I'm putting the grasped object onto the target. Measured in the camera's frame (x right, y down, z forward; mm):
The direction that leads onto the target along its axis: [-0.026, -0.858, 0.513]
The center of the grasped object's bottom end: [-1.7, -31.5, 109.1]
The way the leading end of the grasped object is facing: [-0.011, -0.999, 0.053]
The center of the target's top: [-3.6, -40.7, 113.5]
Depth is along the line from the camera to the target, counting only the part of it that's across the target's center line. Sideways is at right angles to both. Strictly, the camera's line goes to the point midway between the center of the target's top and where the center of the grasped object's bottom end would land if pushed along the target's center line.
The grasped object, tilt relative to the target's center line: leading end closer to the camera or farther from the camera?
closer

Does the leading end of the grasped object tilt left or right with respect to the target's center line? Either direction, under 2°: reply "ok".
ok

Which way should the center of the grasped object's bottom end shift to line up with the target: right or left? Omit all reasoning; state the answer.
left

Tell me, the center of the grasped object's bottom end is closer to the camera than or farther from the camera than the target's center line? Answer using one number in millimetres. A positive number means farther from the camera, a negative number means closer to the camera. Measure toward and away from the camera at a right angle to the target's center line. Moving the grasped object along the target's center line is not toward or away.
0.8
